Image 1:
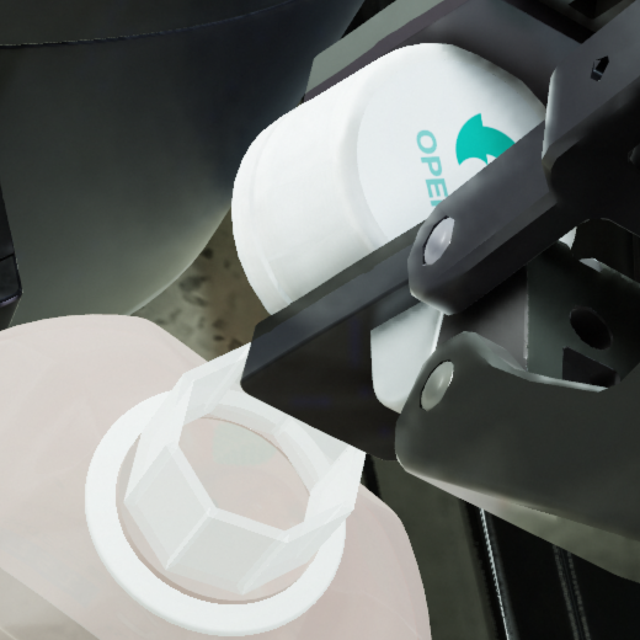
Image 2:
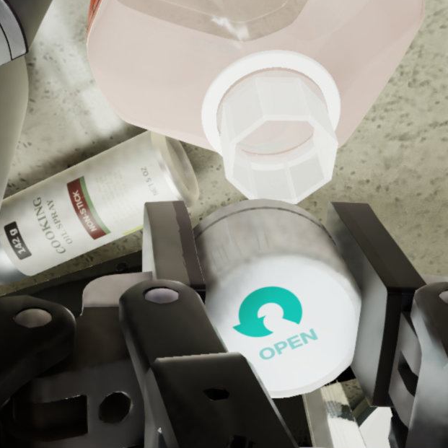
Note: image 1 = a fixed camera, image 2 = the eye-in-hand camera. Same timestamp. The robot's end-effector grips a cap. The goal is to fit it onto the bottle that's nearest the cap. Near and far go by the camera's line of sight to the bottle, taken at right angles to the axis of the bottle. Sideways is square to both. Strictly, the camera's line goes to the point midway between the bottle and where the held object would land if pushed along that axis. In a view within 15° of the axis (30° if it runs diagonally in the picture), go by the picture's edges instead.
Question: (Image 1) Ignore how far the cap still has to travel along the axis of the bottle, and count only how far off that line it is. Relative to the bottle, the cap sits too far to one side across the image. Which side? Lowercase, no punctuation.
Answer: left

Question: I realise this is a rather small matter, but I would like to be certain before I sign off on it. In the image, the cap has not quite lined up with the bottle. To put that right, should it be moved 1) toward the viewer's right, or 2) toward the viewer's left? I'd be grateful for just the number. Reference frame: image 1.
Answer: 1

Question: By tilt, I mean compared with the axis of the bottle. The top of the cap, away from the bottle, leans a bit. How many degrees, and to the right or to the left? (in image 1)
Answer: 11.9° to the right

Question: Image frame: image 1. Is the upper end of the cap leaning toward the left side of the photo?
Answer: No

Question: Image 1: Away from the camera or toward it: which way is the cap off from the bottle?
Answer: away

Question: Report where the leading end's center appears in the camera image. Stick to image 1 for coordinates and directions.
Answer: (353, 237)

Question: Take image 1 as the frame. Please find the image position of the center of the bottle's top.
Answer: (268, 441)

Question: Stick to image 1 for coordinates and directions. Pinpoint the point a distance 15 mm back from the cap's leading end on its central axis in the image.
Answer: (428, 189)

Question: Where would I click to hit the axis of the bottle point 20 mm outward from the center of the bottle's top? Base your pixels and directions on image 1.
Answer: (324, 371)

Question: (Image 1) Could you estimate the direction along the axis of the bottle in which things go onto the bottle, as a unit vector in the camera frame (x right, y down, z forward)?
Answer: [-0.31, 0.43, 0.85]

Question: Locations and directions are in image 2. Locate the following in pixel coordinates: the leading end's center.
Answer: (255, 272)

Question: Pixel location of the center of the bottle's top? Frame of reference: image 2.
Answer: (281, 161)

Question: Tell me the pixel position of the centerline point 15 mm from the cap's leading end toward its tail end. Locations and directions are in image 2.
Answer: (269, 312)

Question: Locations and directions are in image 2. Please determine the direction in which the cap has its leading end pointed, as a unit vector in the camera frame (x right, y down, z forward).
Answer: [0.03, -0.42, 0.91]

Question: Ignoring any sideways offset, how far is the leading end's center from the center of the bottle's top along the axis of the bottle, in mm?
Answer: 34.1 mm

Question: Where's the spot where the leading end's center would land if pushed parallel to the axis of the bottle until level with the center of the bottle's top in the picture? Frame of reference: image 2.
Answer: (238, 174)

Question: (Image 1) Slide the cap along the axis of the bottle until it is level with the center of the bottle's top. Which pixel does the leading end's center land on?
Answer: (255, 364)
